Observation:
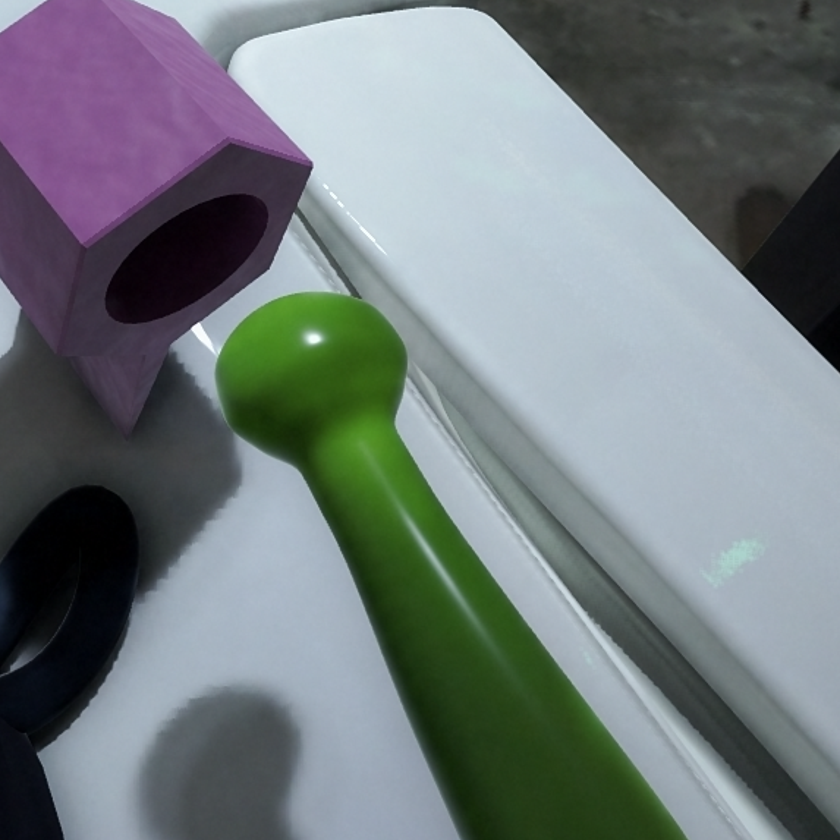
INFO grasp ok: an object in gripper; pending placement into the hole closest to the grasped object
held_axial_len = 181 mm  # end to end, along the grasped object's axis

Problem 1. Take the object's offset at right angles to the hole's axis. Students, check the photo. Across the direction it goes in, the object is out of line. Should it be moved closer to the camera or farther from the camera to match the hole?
Farther

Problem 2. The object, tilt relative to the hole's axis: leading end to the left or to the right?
right

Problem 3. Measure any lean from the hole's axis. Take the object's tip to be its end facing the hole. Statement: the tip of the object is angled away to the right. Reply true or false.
true
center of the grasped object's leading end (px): [278, 304]
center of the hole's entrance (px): [189, 260]
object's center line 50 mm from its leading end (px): [509, 787]
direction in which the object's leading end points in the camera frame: [-0.38, -0.82, 0.43]
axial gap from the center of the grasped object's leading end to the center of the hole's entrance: 16.7 mm
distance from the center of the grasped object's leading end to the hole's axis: 12.7 mm
